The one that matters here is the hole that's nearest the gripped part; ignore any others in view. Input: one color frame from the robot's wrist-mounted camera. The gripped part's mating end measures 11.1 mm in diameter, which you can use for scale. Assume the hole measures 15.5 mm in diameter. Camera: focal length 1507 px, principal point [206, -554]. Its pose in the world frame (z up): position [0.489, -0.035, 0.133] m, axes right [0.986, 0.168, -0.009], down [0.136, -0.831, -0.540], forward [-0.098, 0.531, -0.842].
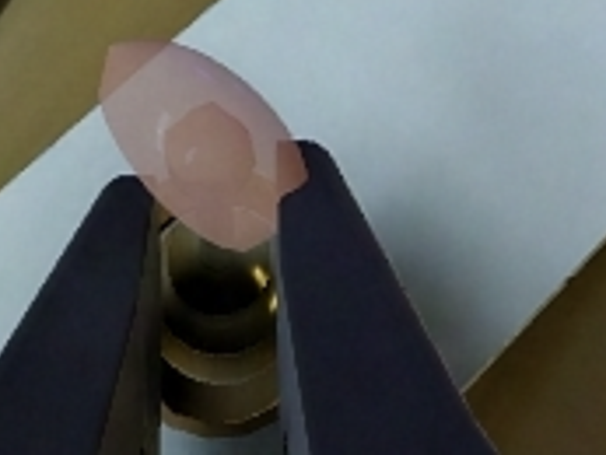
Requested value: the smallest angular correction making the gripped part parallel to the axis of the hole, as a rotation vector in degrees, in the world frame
[16, 5, 0]

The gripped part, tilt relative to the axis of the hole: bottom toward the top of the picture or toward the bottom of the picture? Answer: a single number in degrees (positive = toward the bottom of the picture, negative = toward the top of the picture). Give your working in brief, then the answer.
Bottom at [222, 297]
20 mm back along its center line: [211, 171]
If it were straight, that would be at [222, 275]
The difference has a component of 105.3 px toward the top of the picture
At about 18.45 px/mm, that's 105.3 / 18.45 = 5.7 mm
Its top leans asin(5.7 / 20) = 17° that way, so its bottom points toward the bottom of the picture
Final answer: +17

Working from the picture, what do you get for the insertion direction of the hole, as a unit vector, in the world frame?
[0.00, 0.00, -1.00]

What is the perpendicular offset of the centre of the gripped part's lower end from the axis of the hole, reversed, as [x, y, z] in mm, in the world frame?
[-0.4, 0.2, 0.0]

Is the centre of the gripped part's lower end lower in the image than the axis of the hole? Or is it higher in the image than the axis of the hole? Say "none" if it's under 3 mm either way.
none

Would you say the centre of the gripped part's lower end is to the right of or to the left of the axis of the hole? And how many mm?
right, 0.4 mm

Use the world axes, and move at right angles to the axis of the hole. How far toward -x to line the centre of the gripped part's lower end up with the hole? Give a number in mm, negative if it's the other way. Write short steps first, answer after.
Move to the right ≈ -0.4 mm, along [0.99, 0.17, 0.00]
Move toward the bottom of the picture ≈ -0.3 mm, along [0.17, -0.99, 0.00]
x: -0.4 × 0.99 + -0.3 × 0.17 = -0.4 mm
Final answer: +0.4

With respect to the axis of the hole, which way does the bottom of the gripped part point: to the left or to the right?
right

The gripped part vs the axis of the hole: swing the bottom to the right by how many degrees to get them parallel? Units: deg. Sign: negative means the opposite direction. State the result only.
-2
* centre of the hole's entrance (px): [217, 296]
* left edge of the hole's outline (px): [109, 296]
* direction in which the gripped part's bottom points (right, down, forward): [0.04, 0.76, 0.65]
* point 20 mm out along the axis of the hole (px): [216, 275]

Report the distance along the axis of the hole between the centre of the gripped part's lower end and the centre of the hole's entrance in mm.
Can't tell exactly from nearly end-on: roughly 0 to 9 mm. A side view would help.
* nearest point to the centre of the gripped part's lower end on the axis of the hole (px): [217, 293]
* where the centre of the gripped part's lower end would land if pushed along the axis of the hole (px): [222, 300]
